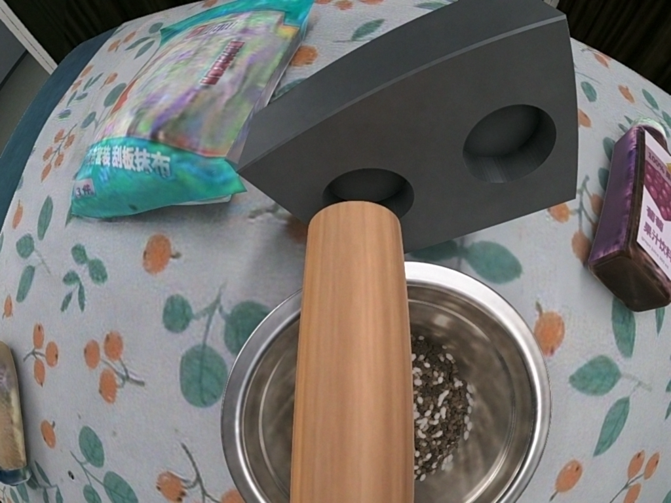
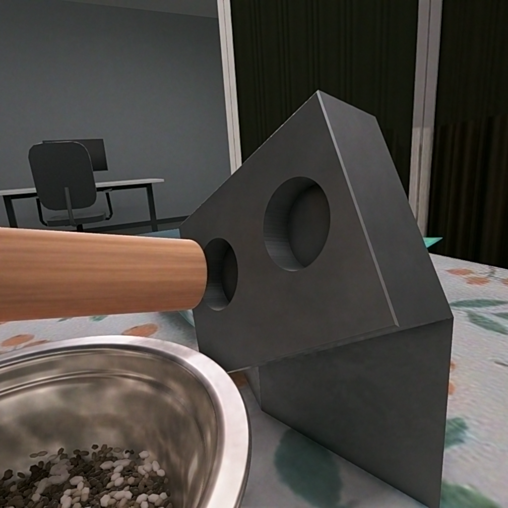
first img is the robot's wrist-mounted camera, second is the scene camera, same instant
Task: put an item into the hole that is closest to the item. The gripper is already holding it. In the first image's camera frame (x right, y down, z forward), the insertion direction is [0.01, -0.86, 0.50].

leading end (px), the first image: [354, 228]
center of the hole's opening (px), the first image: [368, 201]
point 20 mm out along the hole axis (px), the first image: [372, 260]
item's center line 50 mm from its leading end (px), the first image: [355, 414]
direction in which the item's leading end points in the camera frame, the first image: [0.02, -0.86, 0.50]
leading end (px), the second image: [190, 274]
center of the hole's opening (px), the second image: [216, 274]
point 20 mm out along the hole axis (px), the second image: [169, 274]
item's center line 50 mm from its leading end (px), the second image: [39, 275]
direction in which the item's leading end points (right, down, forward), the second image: [0.78, 0.03, 0.62]
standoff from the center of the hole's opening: 8.9 mm
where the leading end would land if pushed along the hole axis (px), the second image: [210, 274]
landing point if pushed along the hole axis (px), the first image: [353, 204]
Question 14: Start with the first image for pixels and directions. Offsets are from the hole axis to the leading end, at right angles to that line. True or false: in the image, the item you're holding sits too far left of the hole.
True
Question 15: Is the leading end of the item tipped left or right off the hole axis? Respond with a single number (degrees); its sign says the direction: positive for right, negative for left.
1
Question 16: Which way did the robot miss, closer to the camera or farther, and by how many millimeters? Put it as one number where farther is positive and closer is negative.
+1.0 mm
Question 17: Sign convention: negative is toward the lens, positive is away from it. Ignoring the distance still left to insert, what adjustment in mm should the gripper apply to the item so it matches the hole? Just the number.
-1.0
